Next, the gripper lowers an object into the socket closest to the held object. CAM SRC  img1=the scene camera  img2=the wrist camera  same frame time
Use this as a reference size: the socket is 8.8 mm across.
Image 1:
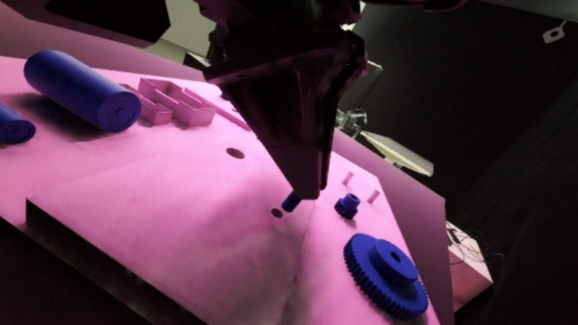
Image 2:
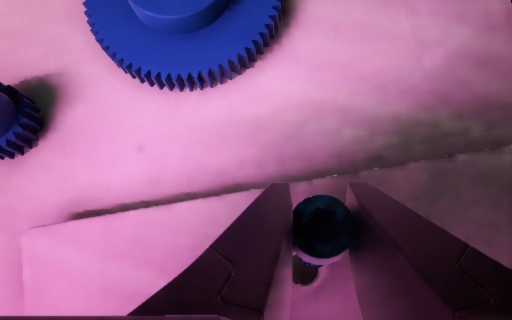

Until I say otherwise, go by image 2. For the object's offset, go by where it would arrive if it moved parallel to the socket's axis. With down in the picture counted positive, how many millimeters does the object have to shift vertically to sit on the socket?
3.8 mm
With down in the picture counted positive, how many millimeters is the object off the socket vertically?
-3.8 mm
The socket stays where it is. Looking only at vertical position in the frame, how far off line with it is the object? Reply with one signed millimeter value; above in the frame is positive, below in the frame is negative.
+3.8 mm
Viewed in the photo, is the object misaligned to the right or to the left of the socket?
Right
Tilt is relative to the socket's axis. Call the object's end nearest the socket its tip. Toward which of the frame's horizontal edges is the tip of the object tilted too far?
Toward the bottom edge
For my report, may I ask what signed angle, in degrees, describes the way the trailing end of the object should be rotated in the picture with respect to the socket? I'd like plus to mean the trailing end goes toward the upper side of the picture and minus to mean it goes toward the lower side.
-7.5°
